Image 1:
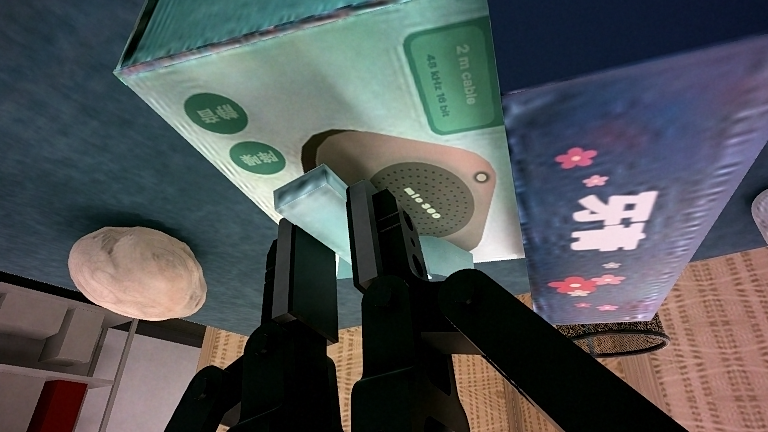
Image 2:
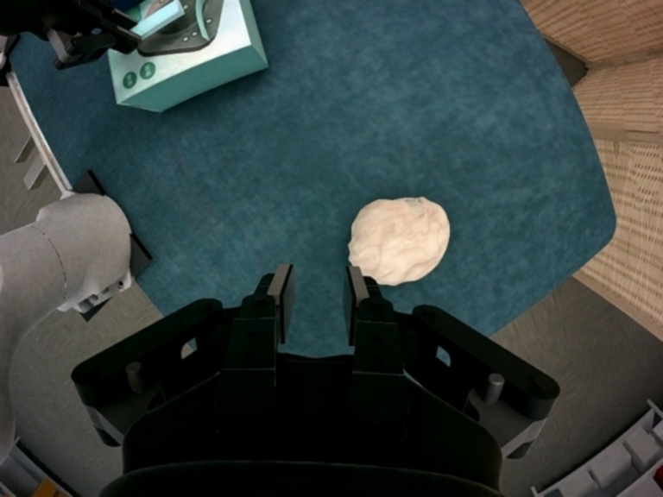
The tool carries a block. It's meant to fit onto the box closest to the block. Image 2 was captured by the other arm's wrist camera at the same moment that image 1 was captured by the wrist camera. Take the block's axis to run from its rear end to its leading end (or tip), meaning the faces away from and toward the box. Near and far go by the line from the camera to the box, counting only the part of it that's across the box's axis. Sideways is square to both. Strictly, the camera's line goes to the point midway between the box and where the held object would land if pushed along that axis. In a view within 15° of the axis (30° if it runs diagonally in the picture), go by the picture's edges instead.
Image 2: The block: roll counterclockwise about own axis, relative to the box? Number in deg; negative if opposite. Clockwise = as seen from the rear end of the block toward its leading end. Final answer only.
9
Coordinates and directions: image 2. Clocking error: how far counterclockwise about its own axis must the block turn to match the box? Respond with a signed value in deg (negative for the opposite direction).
-9
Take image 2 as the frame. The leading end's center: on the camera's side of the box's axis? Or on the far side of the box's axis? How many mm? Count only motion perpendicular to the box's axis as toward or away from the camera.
far side, 5 mm
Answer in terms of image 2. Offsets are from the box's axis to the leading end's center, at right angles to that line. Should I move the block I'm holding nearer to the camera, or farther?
I should move it nearer.
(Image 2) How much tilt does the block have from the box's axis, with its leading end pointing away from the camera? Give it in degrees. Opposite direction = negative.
-11
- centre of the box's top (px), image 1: x=380, y=192
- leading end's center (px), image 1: x=363, y=233
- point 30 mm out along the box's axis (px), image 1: x=378, y=262
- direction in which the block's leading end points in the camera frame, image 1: [-0.18, -0.82, 0.55]
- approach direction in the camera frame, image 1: [0.03, -0.87, 0.49]
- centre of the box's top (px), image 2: x=168, y=29
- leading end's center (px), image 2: x=148, y=29
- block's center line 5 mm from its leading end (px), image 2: x=146, y=27
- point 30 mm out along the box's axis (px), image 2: x=155, y=20
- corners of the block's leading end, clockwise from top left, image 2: x=116, y=45, x=180, y=2, x=184, y=13, x=119, y=57
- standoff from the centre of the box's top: 24 mm
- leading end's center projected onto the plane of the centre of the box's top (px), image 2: x=159, y=35
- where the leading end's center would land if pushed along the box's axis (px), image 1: x=366, y=177
